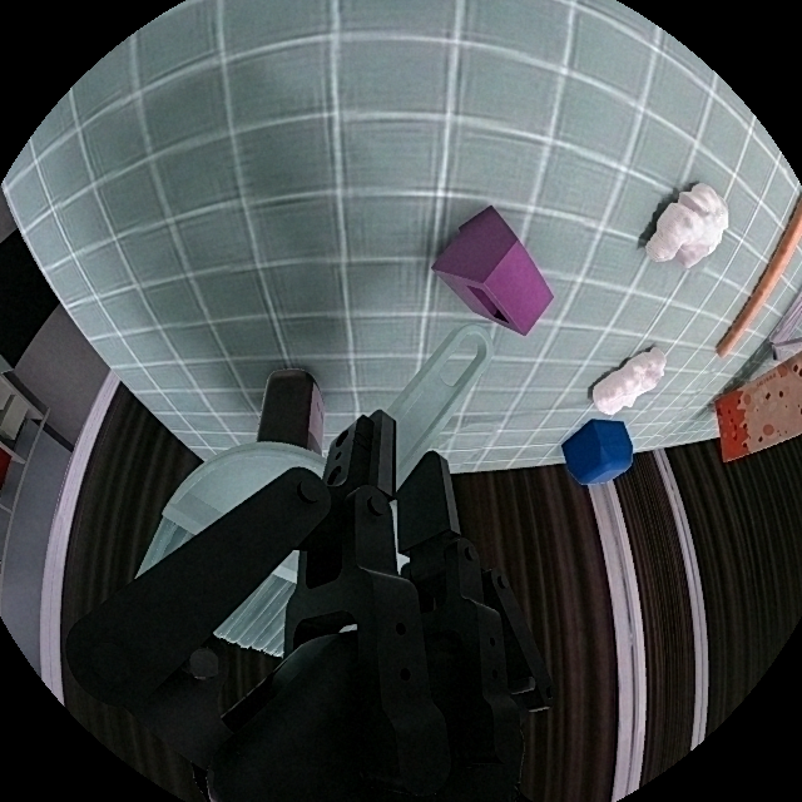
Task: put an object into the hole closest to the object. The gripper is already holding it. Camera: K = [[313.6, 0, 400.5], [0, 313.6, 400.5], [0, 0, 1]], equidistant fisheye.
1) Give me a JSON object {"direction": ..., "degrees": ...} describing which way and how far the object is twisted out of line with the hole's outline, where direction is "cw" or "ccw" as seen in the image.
{"direction": "ccw", "degrees": 14}
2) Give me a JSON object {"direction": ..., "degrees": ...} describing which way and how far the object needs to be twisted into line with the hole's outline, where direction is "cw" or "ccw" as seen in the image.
{"direction": "cw", "degrees": 14}
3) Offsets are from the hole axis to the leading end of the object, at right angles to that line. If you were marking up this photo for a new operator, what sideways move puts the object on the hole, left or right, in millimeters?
Left, 5.4 mm
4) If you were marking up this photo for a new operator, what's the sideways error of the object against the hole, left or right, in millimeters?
Right, 5.4 mm
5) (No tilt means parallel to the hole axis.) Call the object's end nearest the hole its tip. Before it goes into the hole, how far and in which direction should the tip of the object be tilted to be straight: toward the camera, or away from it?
13° toward the camera
